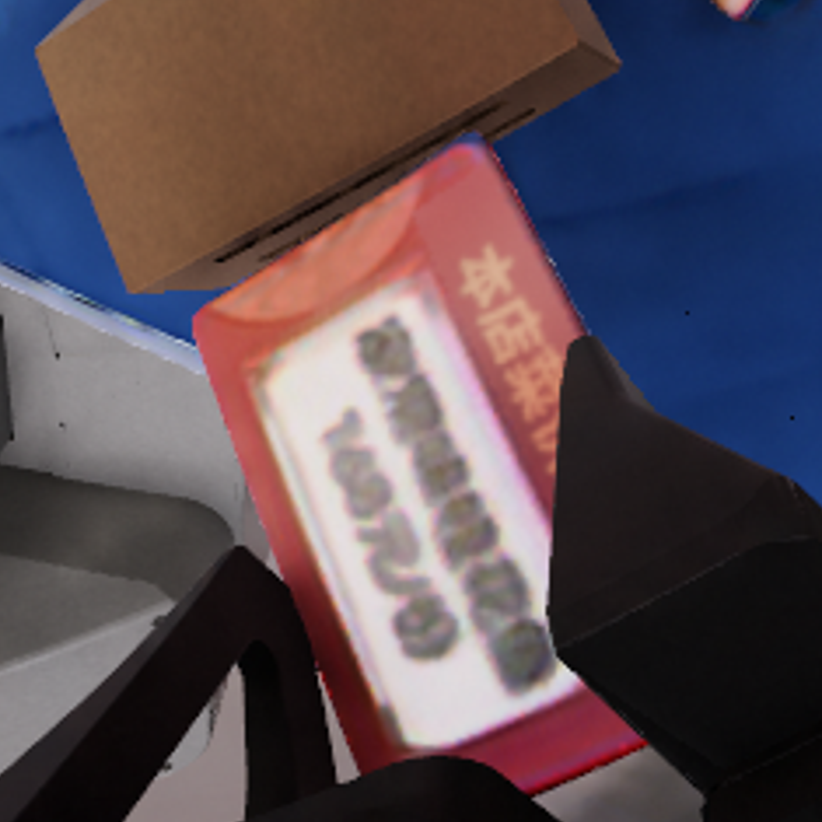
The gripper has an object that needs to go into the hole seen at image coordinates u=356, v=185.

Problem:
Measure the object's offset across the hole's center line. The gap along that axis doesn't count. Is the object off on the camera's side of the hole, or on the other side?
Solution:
the camera's side
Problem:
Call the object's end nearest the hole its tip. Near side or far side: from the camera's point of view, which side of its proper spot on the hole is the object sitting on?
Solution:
Near side
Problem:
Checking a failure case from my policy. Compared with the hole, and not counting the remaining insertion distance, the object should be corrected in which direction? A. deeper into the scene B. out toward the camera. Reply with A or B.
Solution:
A
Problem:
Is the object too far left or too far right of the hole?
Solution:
left
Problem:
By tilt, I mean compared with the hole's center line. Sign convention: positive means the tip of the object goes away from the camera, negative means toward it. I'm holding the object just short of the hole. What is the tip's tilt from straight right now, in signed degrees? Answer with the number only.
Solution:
17
